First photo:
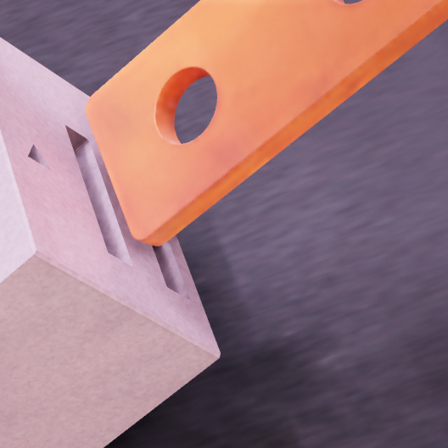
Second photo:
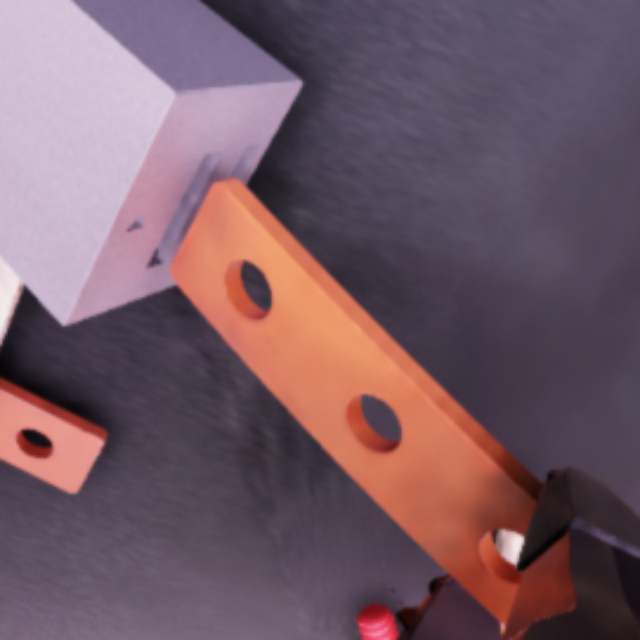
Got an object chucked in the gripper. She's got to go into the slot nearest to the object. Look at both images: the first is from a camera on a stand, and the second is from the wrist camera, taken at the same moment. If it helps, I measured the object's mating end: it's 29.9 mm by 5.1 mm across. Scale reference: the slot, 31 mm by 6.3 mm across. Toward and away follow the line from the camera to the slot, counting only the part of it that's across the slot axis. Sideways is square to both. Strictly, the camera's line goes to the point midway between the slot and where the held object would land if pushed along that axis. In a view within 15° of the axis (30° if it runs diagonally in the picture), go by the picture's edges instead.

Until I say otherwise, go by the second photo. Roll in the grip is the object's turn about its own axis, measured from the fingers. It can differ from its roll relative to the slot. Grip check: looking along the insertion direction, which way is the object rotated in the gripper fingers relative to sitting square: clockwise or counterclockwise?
Counterclockwise
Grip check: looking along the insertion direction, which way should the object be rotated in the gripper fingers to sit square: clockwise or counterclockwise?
Clockwise
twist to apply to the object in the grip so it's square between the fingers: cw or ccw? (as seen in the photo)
cw
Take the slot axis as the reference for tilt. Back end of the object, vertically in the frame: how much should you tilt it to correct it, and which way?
6.0°, up
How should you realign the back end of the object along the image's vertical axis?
Tilt it up
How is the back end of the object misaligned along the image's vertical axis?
Tilted down
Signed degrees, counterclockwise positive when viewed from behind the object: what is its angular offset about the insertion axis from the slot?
+10.4
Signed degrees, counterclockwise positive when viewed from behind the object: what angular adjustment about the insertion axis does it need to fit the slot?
-10.4
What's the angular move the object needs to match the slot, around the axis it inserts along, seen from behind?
10.4 degrees clockwise
